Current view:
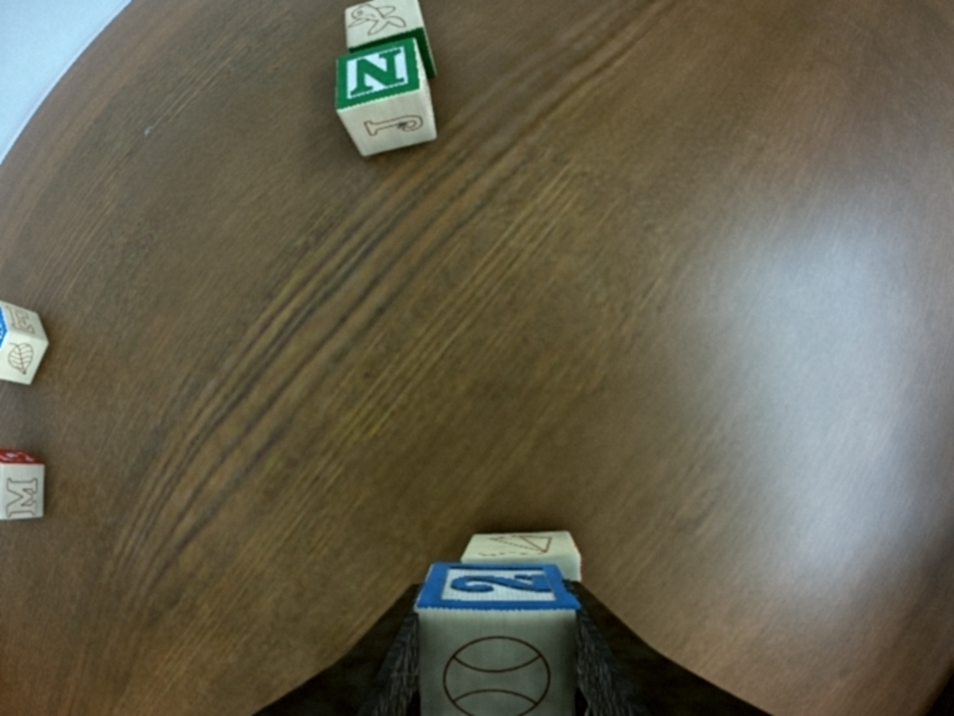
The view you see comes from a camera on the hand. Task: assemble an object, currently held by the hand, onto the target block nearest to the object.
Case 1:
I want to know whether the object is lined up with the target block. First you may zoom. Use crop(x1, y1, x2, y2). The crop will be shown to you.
crop(310, 386, 640, 716)
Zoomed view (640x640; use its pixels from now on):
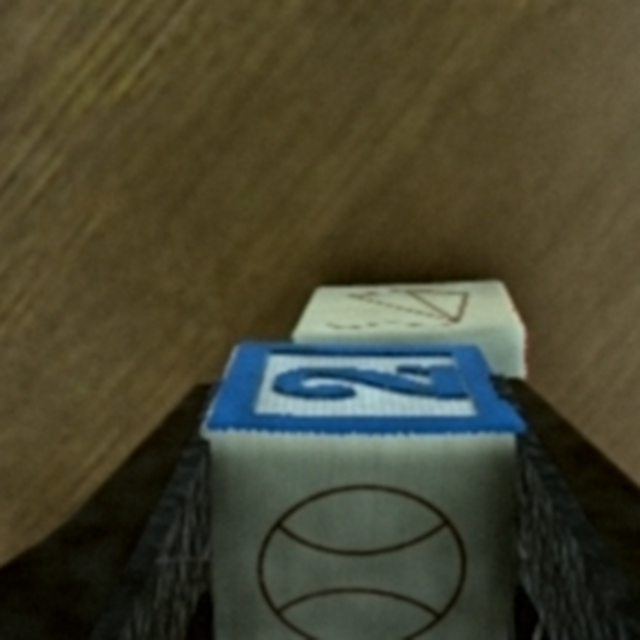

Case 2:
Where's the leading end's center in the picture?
(356, 453)

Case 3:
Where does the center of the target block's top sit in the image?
(410, 442)

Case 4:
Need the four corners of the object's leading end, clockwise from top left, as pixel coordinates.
(235, 337), (482, 341), (469, 551), (234, 548)

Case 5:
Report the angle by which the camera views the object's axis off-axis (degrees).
23.3 degrees

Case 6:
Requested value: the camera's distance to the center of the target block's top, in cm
11.8 cm

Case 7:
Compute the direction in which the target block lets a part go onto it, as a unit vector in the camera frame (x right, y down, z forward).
[0.10, 0.17, 0.98]

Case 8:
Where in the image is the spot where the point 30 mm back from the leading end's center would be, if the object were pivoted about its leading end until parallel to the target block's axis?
(335, 569)

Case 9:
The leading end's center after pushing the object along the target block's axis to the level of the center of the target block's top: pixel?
(357, 445)

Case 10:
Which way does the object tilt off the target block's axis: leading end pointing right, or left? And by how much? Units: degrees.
Left, 4.8 degrees

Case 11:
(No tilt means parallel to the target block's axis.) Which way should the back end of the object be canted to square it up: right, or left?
It should be canted left.

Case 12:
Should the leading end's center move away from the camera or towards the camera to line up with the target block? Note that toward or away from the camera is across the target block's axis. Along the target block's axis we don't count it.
Towards

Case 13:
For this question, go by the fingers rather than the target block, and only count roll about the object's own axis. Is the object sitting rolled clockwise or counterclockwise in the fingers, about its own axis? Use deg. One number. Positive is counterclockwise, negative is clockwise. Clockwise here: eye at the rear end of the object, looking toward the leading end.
-1.8

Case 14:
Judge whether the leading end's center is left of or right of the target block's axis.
Left

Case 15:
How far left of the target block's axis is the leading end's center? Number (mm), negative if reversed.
6.6

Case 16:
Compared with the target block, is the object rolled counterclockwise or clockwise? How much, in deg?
Clockwise, 3.3 degrees
